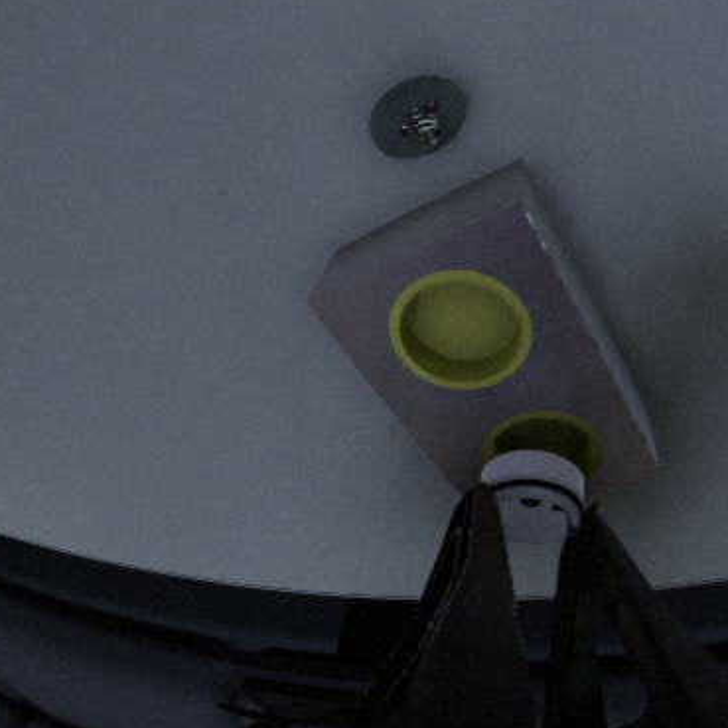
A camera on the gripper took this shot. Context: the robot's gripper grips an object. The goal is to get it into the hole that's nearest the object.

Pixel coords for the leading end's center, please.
(532, 479)
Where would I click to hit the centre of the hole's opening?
(542, 456)
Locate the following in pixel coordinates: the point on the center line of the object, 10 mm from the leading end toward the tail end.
(530, 511)
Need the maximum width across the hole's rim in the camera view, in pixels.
105 px
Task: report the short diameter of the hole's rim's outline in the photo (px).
72 px
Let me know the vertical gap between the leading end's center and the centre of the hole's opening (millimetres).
5.0 mm
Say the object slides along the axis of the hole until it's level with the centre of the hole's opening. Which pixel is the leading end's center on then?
(531, 465)
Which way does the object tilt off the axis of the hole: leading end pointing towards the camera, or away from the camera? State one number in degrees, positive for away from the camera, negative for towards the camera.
-7
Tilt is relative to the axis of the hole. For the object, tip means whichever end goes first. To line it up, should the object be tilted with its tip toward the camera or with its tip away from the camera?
Tilt it 7° with its tip away from the camera.
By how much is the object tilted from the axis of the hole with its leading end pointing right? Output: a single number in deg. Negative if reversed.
4
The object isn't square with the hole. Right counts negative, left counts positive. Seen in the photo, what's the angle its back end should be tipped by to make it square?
-4°
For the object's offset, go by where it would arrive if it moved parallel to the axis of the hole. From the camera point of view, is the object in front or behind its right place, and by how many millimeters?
Behind, 3.8 mm
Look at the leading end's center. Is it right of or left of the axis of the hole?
left
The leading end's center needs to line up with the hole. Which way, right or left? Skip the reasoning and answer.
right
